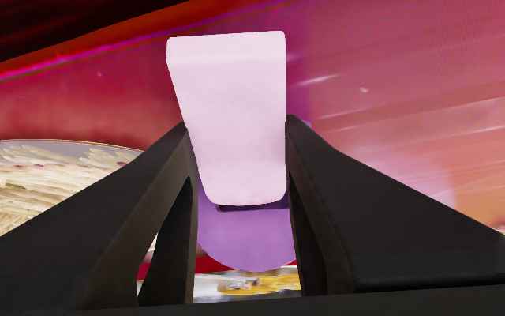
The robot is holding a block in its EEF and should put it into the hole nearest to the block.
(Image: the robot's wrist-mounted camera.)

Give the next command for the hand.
Tilt the block's tail end 2.8° to the right and 26.0° toward the bottom of the picture, pivoting on its leading end. Shift the block 2.3 mm to the right. Then push it straight in.

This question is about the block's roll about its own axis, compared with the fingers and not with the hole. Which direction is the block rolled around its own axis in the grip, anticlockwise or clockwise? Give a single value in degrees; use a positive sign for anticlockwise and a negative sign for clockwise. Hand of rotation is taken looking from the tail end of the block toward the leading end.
-1.1
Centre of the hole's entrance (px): (254, 197)
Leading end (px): (247, 196)
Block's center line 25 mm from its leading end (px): (241, 154)
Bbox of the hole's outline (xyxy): [214, 182, 295, 212]
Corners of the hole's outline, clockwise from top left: (214, 187), (293, 182), (295, 207), (215, 212)
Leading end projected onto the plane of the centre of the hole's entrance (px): (247, 197)
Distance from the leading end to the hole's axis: 2.3 mm
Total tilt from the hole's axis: 26.2°
